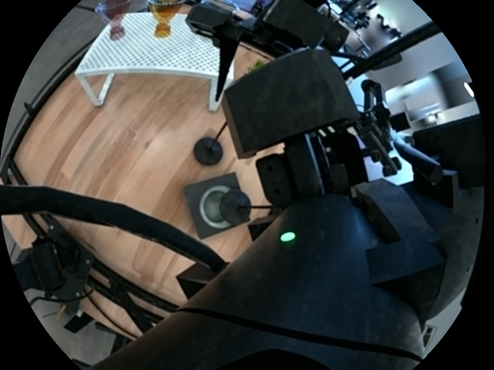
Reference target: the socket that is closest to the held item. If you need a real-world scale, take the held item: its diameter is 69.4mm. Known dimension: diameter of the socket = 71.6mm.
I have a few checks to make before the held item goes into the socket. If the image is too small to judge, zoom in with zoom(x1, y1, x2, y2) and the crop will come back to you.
zoom(160, 120, 280, 240)
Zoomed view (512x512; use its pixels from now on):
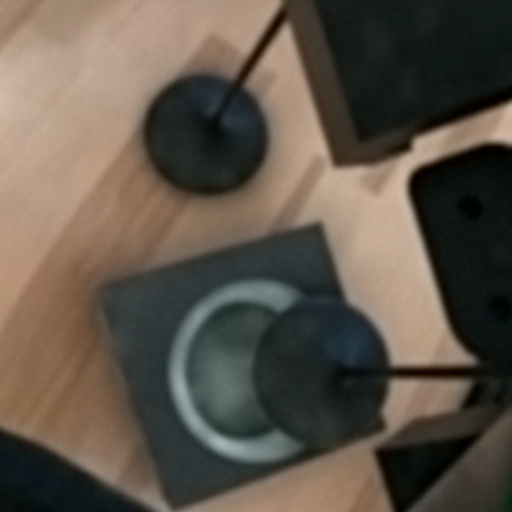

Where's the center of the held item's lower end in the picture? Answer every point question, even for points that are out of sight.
[321, 372]

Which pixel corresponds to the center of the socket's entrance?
[260, 370]

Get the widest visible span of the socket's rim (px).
153 px

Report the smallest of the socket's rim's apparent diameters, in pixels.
147 px

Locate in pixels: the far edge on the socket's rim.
[332, 373]

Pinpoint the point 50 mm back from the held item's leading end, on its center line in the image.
[369, 372]

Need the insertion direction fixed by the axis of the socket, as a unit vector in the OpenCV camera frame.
[-0.39, 0.11, 0.91]

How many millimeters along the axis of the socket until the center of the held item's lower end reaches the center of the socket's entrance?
Can't tell exactly when looking along the axis: about 0 to 23 mm. A side view would settle it.

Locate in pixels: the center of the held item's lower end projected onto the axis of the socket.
[265, 371]

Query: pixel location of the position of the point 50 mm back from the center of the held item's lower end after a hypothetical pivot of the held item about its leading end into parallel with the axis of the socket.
[362, 373]

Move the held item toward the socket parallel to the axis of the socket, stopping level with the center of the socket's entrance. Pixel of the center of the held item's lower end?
[314, 371]

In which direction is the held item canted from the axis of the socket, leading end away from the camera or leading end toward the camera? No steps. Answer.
toward

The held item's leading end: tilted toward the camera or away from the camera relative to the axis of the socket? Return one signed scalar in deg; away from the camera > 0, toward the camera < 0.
-3.3

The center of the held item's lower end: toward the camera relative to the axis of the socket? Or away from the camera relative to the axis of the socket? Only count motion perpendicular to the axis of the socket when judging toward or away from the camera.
away

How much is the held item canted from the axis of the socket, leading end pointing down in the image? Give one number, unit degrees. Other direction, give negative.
0.4

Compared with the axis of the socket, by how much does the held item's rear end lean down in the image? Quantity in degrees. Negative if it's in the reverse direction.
-0.4
